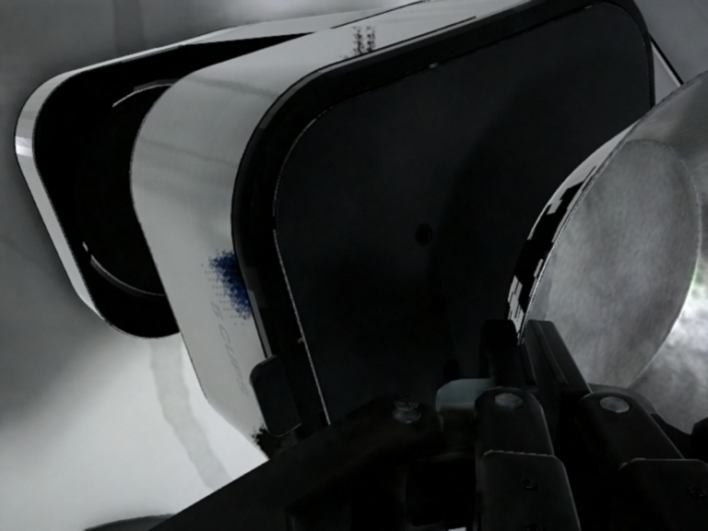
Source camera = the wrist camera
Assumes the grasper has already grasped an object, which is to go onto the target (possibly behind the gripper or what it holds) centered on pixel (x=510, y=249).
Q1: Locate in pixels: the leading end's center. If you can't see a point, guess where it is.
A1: (605, 282)
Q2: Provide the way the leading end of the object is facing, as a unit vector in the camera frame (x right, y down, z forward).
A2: [-0.57, -0.30, 0.76]
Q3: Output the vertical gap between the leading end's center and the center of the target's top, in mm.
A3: 21
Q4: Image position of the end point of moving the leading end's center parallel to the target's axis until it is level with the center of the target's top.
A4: (548, 268)
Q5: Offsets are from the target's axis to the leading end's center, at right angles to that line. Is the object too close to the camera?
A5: No.
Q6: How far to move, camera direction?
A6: 21 mm toward the camera.
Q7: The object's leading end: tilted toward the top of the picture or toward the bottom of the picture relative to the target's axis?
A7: Up
